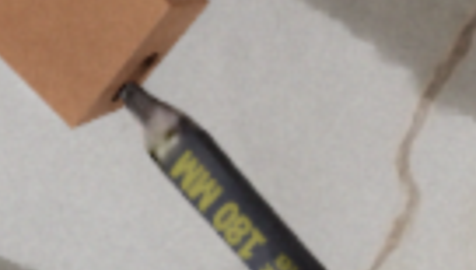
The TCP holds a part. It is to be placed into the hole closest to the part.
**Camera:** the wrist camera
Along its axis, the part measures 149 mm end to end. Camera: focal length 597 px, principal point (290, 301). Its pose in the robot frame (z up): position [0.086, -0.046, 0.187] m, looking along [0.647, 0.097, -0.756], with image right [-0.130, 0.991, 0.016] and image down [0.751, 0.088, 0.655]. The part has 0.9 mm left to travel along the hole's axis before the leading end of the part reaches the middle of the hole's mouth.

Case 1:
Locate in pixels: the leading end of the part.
(126, 88)
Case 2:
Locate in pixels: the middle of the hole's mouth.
(135, 77)
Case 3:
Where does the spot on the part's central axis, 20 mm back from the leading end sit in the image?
(189, 159)
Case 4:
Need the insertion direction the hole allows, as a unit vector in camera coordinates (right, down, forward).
[-0.68, -0.70, -0.21]
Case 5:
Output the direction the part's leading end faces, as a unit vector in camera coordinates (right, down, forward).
[-0.66, -0.74, -0.15]
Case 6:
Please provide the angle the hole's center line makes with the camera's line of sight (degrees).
78
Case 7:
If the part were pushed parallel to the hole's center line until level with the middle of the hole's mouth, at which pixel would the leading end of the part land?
(123, 84)
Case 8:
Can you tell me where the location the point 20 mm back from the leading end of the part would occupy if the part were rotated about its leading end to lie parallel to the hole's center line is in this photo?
(192, 157)
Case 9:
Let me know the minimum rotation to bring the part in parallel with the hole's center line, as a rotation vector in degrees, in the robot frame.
[-4, 3, 0]
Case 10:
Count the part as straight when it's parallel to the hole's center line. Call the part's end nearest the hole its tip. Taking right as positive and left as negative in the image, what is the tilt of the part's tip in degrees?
2°
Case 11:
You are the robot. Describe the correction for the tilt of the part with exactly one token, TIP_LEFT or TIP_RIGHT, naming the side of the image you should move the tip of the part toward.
TIP_LEFT
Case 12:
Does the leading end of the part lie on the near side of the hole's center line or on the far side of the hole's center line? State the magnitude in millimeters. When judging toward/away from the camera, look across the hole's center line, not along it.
Hard to tell from this view: somewhere between 8.0 mm to the near side and 7.0 mm to the far side. A closer look or another angle would help.
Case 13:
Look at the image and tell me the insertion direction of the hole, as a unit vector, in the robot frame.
[-0.58, -0.76, -0.31]
